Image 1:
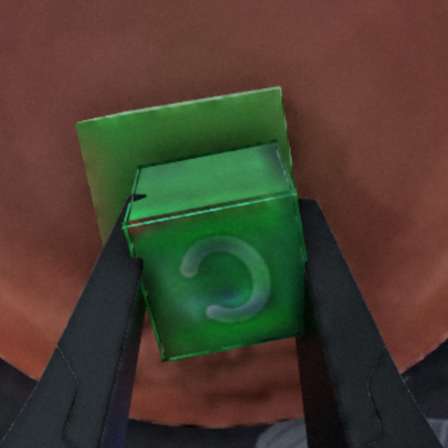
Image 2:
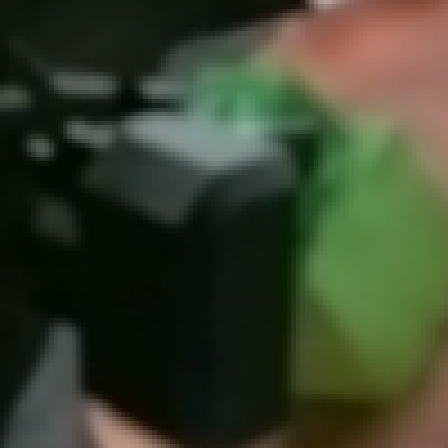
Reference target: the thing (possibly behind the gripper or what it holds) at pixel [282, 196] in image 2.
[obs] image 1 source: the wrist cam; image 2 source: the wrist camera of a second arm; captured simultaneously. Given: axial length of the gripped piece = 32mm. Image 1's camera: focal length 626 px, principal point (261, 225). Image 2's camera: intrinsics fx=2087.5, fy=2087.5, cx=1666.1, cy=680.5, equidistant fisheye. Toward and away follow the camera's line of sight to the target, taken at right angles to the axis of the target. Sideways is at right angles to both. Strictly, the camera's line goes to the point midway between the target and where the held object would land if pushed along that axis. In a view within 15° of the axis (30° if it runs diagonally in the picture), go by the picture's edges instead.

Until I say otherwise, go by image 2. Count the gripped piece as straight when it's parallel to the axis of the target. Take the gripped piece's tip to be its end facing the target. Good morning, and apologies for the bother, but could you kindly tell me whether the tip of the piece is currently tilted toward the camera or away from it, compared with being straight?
Away
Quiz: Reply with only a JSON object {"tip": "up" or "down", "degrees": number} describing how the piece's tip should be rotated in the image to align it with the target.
{"tip": "down", "degrees": 6.4}
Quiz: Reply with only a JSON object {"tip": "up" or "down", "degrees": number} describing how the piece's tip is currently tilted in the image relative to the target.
{"tip": "up", "degrees": 6.4}
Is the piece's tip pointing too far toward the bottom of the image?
No
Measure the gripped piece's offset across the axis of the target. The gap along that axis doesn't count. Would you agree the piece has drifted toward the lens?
Yes
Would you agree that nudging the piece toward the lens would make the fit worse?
Yes
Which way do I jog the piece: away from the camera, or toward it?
away
